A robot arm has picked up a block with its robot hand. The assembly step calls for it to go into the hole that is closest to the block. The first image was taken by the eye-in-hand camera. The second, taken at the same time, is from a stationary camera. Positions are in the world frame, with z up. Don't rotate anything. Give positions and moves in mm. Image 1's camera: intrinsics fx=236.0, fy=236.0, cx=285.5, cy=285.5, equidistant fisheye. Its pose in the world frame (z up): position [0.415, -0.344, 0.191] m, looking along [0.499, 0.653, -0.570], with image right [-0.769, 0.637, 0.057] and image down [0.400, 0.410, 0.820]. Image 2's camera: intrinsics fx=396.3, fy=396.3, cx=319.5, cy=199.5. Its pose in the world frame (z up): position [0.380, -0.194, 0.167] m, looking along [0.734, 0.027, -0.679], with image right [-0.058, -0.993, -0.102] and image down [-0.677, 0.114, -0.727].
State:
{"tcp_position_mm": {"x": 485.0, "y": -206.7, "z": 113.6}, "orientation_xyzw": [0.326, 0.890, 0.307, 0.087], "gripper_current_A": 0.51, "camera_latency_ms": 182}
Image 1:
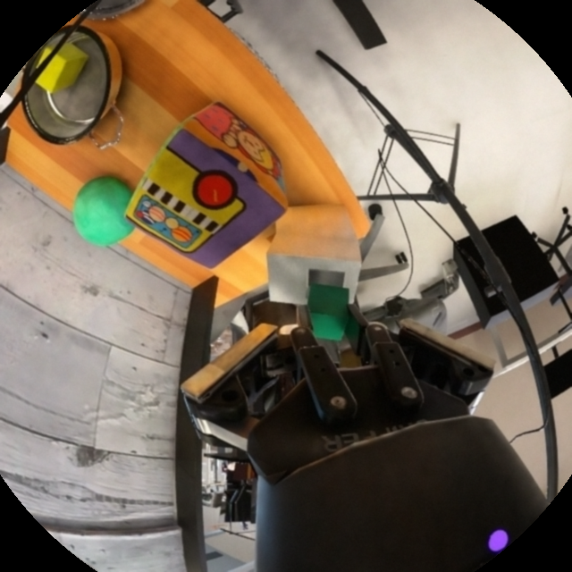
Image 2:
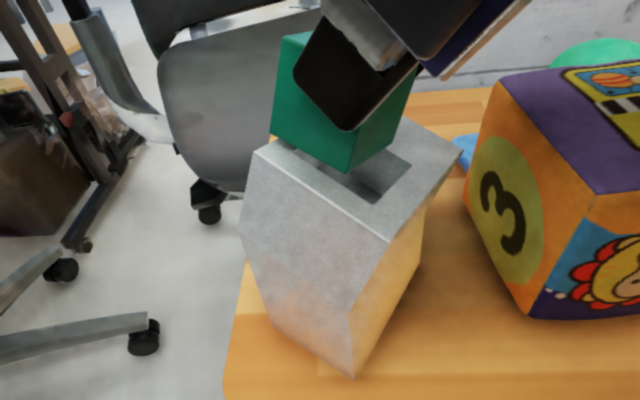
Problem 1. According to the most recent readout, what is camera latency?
182 ms
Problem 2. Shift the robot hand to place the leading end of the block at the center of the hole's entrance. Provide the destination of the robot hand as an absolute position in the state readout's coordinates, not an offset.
{"x": 481.7, "y": -213.2, "z": 106.9}
